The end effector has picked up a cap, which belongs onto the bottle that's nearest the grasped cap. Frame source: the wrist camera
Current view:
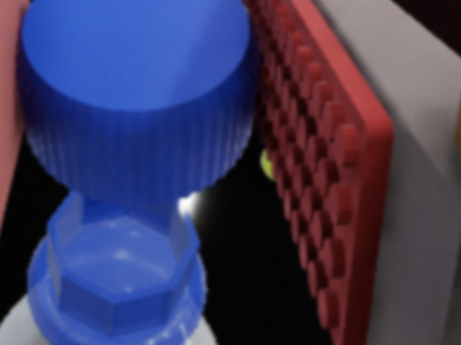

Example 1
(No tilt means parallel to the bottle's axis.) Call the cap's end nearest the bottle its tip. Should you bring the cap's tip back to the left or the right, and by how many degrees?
The left, 6°

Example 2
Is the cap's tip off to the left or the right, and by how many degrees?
The right, 6°
